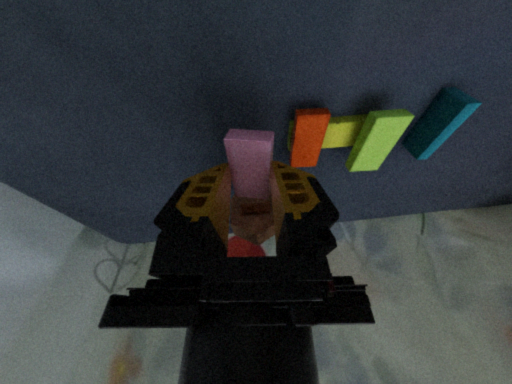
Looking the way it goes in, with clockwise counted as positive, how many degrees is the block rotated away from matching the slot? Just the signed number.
+11.9

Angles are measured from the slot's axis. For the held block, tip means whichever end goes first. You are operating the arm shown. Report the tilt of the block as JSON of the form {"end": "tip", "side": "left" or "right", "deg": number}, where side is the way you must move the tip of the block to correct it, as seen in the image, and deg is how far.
{"end": "tip", "side": "right", "deg": 1.8}

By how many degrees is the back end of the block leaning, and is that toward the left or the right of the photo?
1.8°, toward the right.

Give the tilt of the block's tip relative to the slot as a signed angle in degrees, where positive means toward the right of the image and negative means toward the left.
-1.8°

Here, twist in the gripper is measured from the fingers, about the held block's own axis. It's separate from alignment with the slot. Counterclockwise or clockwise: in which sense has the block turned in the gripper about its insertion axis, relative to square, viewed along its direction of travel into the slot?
Clockwise
